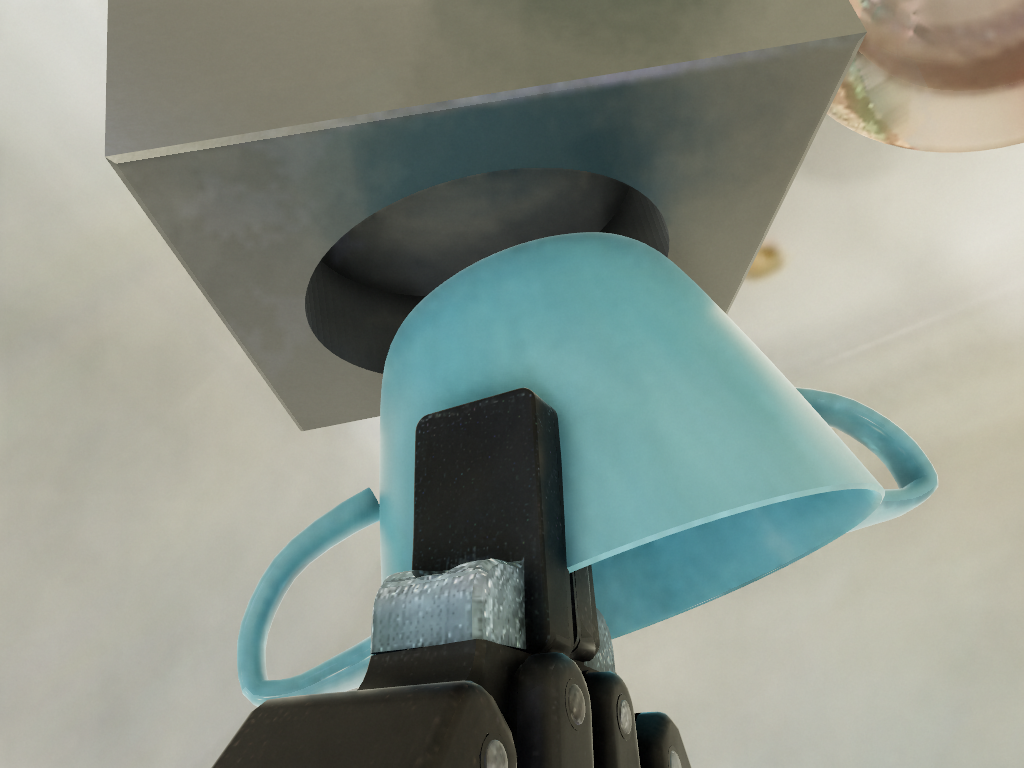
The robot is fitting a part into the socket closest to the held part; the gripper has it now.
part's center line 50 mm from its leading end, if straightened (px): (580, 536)
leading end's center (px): (527, 323)
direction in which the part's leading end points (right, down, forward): [-0.32, -0.85, 0.43]
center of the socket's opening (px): (491, 294)
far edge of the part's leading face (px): (539, 382)

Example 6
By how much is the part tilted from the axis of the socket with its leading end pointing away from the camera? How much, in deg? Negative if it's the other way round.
+1
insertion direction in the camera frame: [-0.21, -0.89, 0.41]

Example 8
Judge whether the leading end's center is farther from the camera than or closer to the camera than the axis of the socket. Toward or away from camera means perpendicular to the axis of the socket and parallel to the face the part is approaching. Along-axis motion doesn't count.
farther

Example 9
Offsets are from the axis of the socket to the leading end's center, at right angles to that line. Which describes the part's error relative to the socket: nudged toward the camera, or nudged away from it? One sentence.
It's nudged away from the camera.
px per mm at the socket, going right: 4.4
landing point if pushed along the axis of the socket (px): (520, 299)

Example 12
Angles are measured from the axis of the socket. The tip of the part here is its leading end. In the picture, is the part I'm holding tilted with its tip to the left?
Yes

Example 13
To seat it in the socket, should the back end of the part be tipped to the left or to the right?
left
